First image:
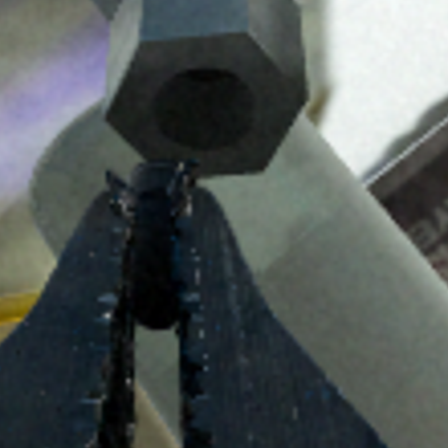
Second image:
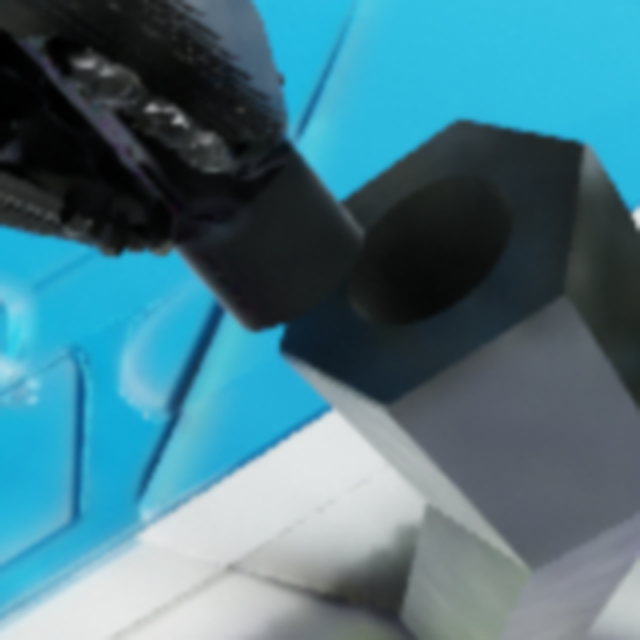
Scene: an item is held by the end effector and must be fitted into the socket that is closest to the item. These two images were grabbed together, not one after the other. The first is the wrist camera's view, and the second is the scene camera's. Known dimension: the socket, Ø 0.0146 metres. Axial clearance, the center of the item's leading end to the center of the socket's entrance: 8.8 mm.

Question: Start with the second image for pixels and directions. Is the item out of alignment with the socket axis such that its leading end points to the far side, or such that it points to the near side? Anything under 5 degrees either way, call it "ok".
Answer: near side
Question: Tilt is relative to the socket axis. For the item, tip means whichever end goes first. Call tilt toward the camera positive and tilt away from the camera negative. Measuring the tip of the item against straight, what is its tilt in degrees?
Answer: +10°
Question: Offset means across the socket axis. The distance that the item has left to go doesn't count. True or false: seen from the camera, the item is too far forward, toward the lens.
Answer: True
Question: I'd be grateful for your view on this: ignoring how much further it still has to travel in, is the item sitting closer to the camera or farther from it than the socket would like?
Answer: closer
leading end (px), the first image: (160, 191)
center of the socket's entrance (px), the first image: (205, 110)
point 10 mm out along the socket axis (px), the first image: (205, 155)
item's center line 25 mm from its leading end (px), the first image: (156, 295)
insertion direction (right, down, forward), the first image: [-0.02, -0.69, 0.73]
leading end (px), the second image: (300, 277)
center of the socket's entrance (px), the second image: (427, 247)
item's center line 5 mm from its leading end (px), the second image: (255, 223)
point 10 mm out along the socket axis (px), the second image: (352, 158)
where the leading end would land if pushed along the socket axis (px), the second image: (371, 352)
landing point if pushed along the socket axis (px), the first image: (162, 151)
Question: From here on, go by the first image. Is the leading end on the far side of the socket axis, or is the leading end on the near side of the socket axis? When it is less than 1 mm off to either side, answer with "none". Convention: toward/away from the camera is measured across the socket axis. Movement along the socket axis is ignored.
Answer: far side
